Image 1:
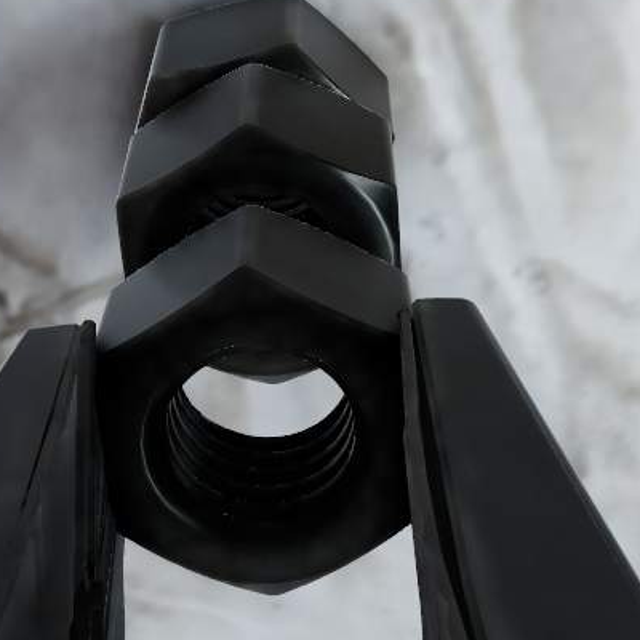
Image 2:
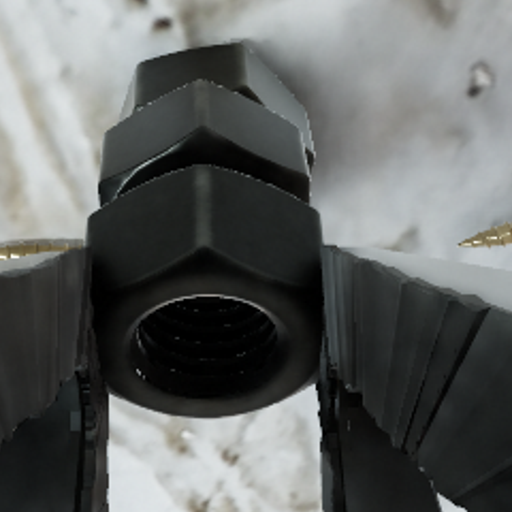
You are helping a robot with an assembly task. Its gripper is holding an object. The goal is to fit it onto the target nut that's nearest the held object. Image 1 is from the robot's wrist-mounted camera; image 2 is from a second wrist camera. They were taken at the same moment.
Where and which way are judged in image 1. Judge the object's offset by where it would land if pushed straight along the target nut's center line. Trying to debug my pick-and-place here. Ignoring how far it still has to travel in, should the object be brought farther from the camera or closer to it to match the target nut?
Closer

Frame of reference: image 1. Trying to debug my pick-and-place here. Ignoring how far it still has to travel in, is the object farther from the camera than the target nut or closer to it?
Farther

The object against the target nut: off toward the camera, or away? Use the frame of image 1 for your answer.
away

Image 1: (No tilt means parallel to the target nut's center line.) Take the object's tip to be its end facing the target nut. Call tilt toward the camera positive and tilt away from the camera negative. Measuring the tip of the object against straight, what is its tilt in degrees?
-10°
